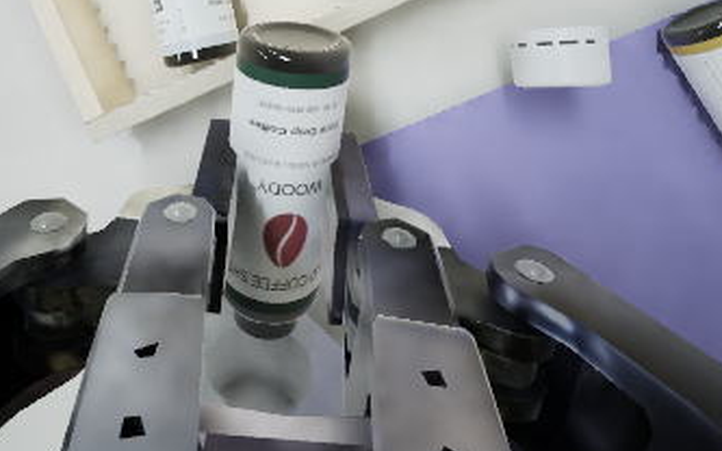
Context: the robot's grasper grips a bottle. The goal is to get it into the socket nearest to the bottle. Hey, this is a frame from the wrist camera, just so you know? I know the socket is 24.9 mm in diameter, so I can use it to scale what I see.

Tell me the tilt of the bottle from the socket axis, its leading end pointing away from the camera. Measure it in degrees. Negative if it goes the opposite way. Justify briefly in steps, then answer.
If it were straight, the bottle would be seen about 48° from end-on
It's seen about 46° from end-on
Its rear end leans 48 - 46 = 2° closer to the camera, so its leading end points farther from the camera
=> 2
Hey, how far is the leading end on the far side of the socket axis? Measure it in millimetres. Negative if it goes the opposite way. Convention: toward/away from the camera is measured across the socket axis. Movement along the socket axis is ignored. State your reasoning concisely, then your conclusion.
Leading end at [265, 312], socket at [259, 364]
Gap along the axis ≈ 9.1 mm
Pushed straight in, it lands at [262, 343]
Its miss has a component of 22.0 px farther from the camera
Scale that way ≈ 3.41 px/mm
Offset = 22.0 / 3.41 = 6.5 mm
=> 6.5
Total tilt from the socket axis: 2 degrees
